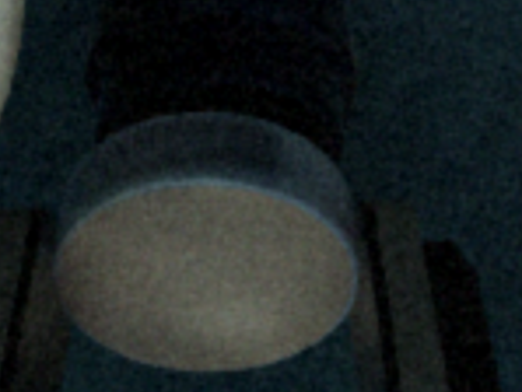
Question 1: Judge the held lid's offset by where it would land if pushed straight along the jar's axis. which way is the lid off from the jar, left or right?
left
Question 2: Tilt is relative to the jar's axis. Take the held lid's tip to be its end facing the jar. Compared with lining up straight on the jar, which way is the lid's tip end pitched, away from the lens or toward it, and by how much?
Away from the lens, 12°
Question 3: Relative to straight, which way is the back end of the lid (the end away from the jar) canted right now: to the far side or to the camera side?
Camera side
